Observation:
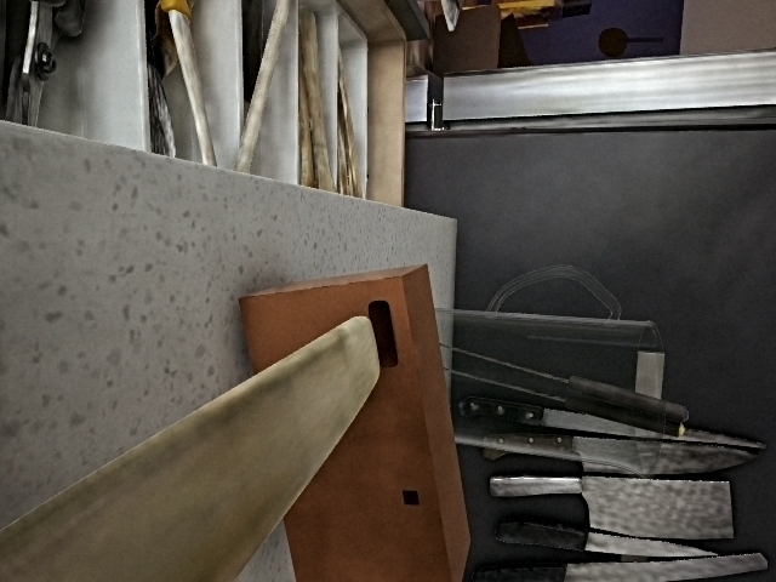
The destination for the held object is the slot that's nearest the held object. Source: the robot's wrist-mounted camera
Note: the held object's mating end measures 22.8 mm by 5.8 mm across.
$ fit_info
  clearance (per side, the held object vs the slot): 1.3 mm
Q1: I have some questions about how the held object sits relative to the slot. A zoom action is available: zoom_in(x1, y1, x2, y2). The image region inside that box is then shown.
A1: zoom_in(180, 280, 420, 520)
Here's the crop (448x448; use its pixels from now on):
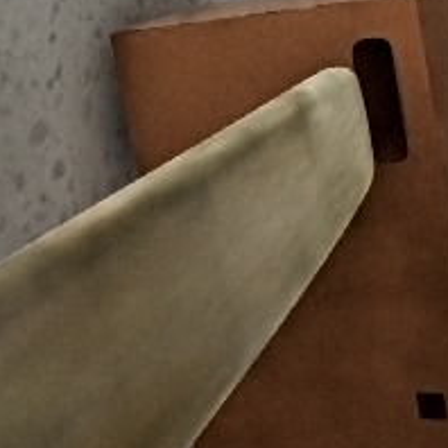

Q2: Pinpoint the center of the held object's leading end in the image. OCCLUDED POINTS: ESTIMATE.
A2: (355, 120)

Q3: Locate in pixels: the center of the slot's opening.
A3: (379, 101)

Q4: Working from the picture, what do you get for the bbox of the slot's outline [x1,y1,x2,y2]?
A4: [352, 37, 407, 163]

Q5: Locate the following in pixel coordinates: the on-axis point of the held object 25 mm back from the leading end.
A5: (317, 156)

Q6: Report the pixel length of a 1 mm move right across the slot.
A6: 4.9

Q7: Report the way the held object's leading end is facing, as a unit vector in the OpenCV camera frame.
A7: [0.19, -0.11, 0.98]

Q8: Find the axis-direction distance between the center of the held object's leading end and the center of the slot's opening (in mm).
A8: 16.0

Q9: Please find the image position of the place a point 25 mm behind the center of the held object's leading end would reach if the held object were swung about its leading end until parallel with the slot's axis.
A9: (300, 164)

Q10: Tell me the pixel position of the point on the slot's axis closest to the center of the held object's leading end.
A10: (352, 123)

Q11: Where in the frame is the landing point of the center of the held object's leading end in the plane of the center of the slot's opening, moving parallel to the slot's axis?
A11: (382, 98)

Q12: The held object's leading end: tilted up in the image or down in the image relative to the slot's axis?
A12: down

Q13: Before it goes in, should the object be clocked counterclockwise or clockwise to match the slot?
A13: clockwise

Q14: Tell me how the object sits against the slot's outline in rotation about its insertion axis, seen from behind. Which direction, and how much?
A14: Counterclockwise, 2 degrees

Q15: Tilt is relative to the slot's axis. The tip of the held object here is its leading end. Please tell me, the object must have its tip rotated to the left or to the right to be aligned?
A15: To the right.

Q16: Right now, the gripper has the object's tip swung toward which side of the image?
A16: Left

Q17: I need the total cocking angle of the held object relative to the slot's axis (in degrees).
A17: 7
